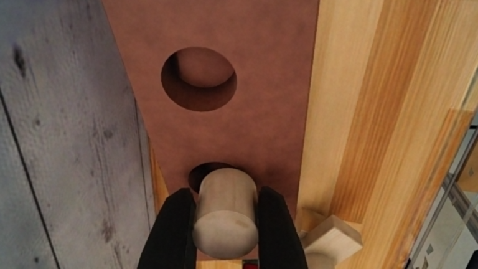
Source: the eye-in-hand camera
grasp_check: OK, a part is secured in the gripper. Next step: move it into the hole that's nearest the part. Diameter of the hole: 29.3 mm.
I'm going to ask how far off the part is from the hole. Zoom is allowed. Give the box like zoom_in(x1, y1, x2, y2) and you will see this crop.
zoom_in(150, 109, 310, 269)
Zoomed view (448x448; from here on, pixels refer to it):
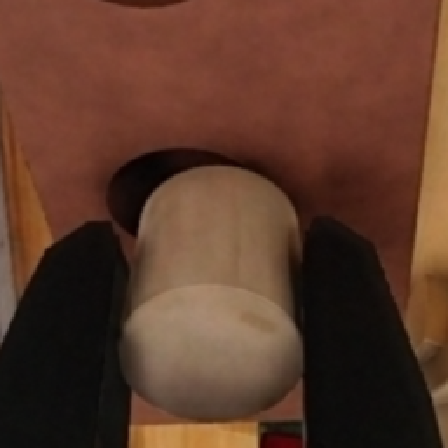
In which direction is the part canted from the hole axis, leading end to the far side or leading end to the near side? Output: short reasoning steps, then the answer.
If it were straight, the part would be seen about 53° from end-on
It's seen about 39° from end-on
Its back end leans 53 - 39 = 14° to the near side, so its leading end points to the far side
=> far side
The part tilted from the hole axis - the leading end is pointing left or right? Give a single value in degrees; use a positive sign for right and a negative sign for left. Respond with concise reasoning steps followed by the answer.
Leading end at (219, 228)
30 mm back along its center line: (211, 357)
If it were straight, that would be at (215, 386)
The difference has a component of 6.0 px left
At about 6.61 px/mm, that's 6.0 / 6.61 = 0.9 mm
Its back end leans asin(0.9 / 30) = 2° that way, so its leading end points right
=> 2
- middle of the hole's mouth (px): (185, 202)
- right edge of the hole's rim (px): (265, 205)
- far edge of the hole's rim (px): (184, 250)
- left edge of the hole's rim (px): (105, 199)
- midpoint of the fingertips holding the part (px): (214, 254)
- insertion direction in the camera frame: [0.00, -0.67, 0.74]
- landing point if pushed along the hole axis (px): (220, 203)
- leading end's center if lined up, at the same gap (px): (184, 228)
